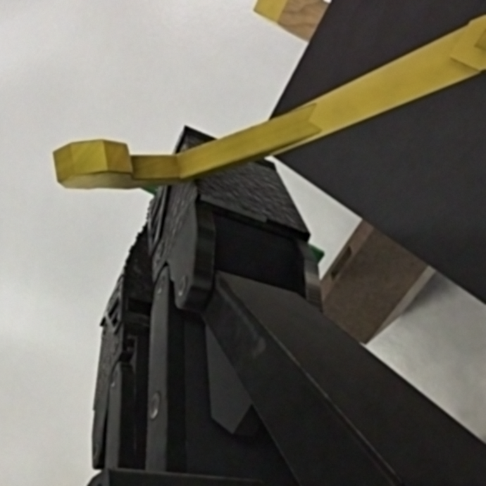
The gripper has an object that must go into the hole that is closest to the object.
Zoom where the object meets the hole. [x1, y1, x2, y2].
[270, 210, 370, 310]
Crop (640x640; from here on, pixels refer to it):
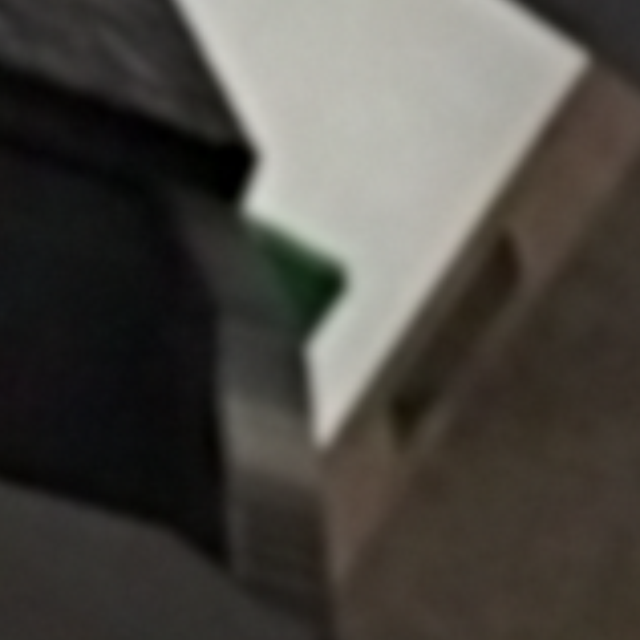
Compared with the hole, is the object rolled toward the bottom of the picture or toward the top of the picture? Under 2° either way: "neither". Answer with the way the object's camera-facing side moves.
Down
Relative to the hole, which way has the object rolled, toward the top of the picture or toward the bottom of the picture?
Down
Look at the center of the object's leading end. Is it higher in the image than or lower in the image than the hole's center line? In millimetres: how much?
Lower, 4 mm
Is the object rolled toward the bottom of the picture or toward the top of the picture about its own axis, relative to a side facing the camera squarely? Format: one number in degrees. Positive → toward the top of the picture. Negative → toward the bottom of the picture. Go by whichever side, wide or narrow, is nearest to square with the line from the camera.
-24
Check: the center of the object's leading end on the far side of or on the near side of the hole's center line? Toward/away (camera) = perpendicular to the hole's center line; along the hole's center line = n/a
Far side
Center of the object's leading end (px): (310, 336)
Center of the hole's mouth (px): (452, 341)
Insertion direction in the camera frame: [0.88, 0.47, 0.09]
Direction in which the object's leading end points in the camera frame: [0.89, 0.45, 0.09]
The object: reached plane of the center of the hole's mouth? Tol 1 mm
No
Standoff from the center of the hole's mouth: 6 mm
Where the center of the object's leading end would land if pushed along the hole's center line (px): (400, 383)
